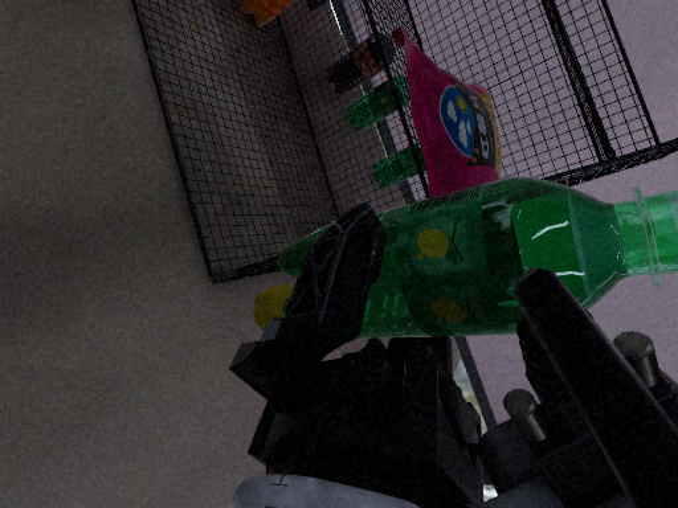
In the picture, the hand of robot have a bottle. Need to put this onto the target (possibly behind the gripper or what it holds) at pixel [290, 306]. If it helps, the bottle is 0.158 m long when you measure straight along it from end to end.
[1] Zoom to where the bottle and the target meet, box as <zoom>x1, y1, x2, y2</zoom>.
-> <zoom>180, 150, 470, 440</zoom>
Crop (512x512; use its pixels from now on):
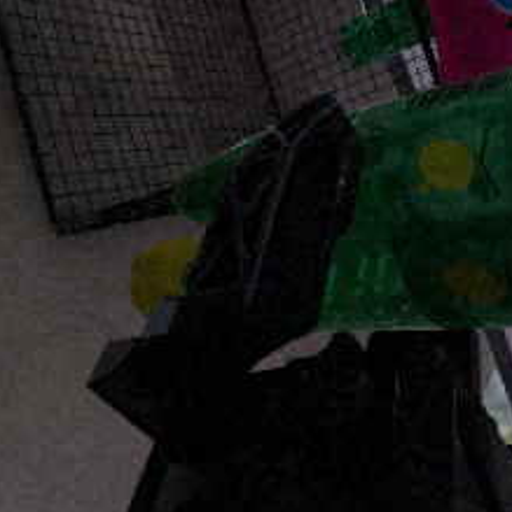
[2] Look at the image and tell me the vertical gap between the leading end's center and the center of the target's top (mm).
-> 27.2 mm
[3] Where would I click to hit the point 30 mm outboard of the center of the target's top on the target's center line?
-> (262, 257)
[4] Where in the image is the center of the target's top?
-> (195, 275)
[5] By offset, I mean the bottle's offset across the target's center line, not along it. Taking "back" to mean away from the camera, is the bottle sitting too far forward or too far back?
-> too far forward
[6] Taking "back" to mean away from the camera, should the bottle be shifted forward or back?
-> back
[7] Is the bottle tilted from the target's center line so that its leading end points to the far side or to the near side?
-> far side
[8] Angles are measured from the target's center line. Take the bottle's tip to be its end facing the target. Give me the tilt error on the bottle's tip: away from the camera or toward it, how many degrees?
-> Away from the camera, 2°
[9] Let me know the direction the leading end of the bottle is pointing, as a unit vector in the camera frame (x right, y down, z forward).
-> [-0.80, 0.16, 0.58]
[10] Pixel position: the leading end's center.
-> (227, 239)
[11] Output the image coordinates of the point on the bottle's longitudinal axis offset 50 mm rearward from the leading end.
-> (370, 218)
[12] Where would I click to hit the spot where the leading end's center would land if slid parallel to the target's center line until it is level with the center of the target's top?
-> (167, 258)
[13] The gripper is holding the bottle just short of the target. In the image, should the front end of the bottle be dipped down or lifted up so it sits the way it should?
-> down
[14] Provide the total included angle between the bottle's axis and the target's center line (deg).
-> 7°
